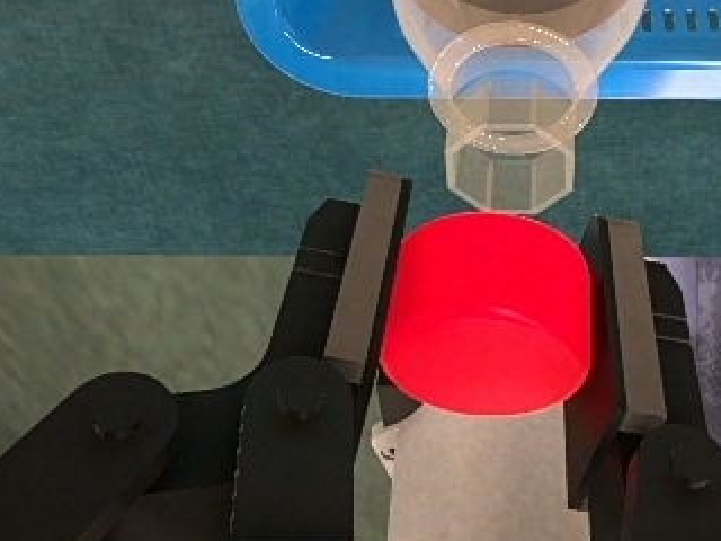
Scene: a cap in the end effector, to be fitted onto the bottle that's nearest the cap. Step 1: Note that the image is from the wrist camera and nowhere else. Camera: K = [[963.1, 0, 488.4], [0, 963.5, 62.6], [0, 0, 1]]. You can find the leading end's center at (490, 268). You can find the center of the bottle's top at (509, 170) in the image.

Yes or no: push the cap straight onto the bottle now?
No. Swing the cap's back end 4° toward the camera, pivoting on its leading end. Shift the cap 0.002 m right and 0.007 m away from the camera. Then push it straight on.

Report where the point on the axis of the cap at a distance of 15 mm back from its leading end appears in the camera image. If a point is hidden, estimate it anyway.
(484, 359)

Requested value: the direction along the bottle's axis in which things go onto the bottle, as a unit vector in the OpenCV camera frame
[0.05, -0.63, 0.78]

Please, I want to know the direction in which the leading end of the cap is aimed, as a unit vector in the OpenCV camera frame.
[0.06, -0.68, 0.73]

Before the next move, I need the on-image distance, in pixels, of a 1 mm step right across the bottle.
5.7

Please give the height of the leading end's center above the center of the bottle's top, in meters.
0.027 m

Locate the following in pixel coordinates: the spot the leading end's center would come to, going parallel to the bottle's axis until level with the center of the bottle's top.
(497, 142)

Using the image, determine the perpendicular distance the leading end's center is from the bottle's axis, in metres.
0.007 m
